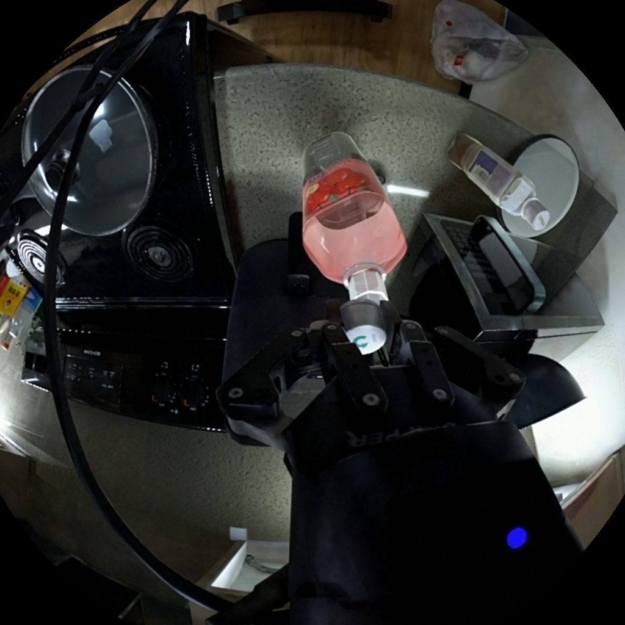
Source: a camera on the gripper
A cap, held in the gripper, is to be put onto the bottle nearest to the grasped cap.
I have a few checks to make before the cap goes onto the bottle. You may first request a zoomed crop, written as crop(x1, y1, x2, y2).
crop(310, 250, 420, 360)
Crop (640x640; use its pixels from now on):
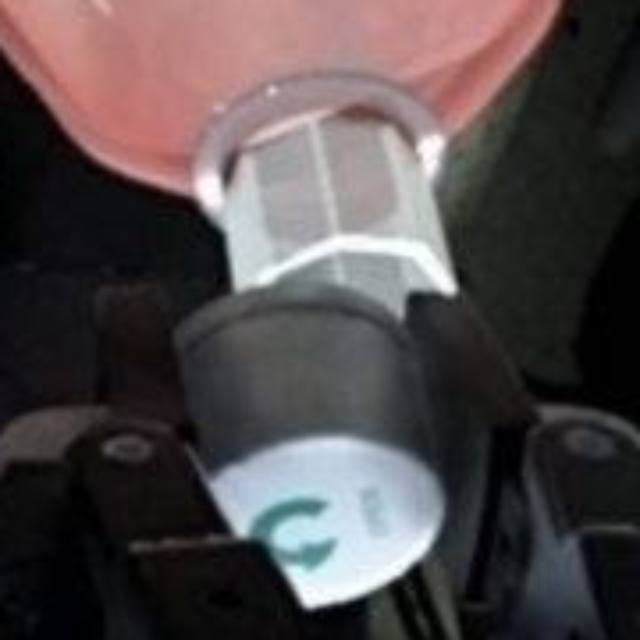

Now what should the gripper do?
Tilt the cap's rear end 9° further from the camera, pivoting on its leading end. Move the cap 8.8 mm to the right and 3.2 mm nearer to the camera. Then push it straight on.
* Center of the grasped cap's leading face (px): (285, 376)
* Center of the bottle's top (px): (348, 307)
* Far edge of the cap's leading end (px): (302, 460)
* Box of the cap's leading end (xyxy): [154, 278, 414, 463]
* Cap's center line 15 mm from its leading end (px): (302, 472)
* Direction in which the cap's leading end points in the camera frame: [0.00, -0.71, 0.71]
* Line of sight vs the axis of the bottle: 54°
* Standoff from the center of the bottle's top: 5.9 mm
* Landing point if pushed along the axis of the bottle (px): (278, 336)
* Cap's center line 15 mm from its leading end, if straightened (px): (302, 485)
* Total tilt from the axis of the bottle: 10°
